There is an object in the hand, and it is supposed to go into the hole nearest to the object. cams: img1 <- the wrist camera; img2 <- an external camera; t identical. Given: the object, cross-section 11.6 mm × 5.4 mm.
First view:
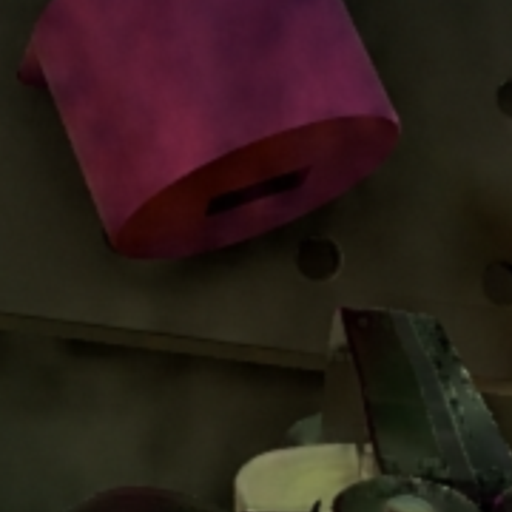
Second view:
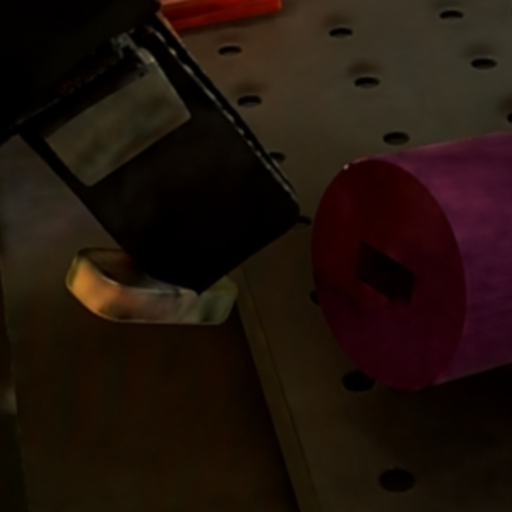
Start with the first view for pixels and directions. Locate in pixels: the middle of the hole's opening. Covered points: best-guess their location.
[258, 191]

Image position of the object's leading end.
[311, 425]

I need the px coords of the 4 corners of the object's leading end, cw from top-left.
[275, 428], [354, 396], [345, 423], [268, 454]

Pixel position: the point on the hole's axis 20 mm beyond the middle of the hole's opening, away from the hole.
[327, 351]

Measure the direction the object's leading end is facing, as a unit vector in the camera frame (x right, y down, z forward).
[-0.44, -0.70, 0.57]

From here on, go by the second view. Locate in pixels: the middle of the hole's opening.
[384, 275]

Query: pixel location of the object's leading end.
[217, 289]

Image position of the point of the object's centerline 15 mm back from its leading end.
[141, 285]

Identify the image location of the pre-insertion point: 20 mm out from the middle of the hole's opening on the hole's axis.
[278, 300]

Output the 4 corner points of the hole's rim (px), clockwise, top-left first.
[360, 238], [415, 273], [409, 312], [354, 276]

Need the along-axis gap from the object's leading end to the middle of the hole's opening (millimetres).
27

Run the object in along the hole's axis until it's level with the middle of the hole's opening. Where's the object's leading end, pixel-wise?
[363, 256]

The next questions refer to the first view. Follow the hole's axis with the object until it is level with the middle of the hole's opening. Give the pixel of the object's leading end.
[217, 202]

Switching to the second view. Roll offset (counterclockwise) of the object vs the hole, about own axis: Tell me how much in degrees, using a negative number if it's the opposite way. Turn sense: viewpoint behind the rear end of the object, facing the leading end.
-7

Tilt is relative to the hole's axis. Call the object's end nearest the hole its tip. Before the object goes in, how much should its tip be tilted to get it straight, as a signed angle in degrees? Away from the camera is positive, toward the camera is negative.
-13°

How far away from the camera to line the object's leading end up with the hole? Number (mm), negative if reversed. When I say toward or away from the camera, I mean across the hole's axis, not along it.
-4

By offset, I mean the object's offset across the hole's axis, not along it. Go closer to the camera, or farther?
Closer.

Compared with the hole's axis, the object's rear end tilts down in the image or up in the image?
up

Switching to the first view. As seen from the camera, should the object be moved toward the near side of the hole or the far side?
far

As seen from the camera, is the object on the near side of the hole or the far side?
near
